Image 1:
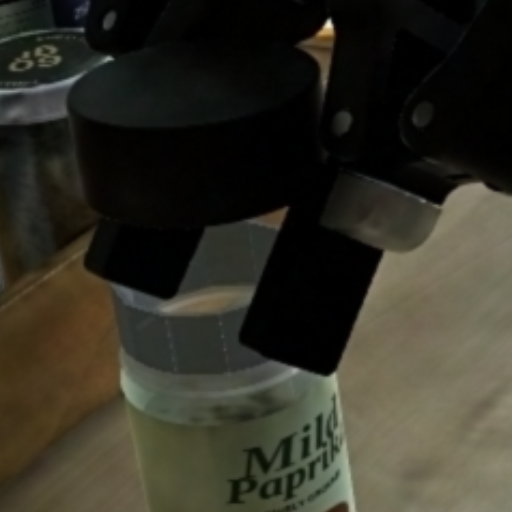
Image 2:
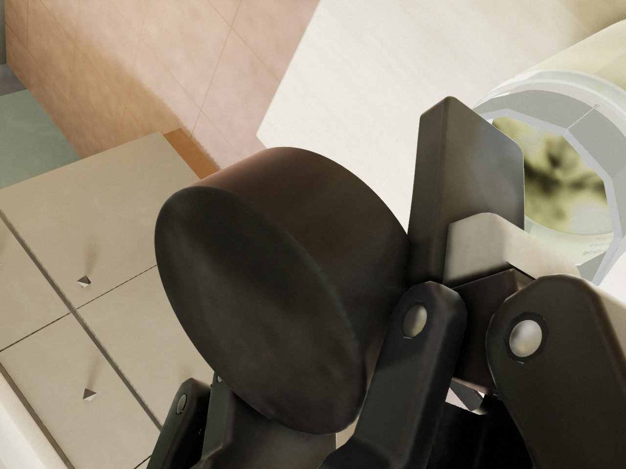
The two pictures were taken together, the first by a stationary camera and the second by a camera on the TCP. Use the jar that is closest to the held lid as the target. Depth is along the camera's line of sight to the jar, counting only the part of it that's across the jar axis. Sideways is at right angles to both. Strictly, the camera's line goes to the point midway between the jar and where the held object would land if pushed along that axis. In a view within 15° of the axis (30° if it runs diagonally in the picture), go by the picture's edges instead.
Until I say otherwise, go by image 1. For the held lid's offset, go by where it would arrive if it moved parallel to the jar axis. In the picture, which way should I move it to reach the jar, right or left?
left
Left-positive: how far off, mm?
-2.4 mm
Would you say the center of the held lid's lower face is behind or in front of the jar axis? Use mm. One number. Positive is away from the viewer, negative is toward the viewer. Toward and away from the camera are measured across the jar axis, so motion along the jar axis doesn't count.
-22.7
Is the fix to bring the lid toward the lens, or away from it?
Away from the lens, 22.7 mm.
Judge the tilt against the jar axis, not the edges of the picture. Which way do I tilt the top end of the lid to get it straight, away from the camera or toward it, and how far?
Toward the camera, 2 degrees
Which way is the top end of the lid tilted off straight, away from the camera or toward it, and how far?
Away from the camera, 2 degrees
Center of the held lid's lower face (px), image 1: (207, 176)
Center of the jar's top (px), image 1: (209, 265)
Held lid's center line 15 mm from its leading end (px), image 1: (196, 104)
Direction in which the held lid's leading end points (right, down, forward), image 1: [0.13, 0.90, 0.43]
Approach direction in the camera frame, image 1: [0.14, 0.88, 0.46]
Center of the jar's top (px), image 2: (504, 215)
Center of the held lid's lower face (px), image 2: (318, 265)
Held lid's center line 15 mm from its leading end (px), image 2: (264, 305)
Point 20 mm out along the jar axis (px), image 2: (454, 259)
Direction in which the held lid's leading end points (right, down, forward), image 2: [0.63, -0.44, 0.64]
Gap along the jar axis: 31.4 mm
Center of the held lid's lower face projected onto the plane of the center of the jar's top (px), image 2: (408, 203)
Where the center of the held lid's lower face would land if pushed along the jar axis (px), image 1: (229, 315)
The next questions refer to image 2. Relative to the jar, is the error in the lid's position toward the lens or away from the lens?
Away from the lens
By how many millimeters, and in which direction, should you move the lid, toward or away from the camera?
17.8 mm toward the camera
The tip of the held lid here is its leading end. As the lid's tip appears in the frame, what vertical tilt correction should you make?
Tip tilted down
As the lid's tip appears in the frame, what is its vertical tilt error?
Tip tilted up
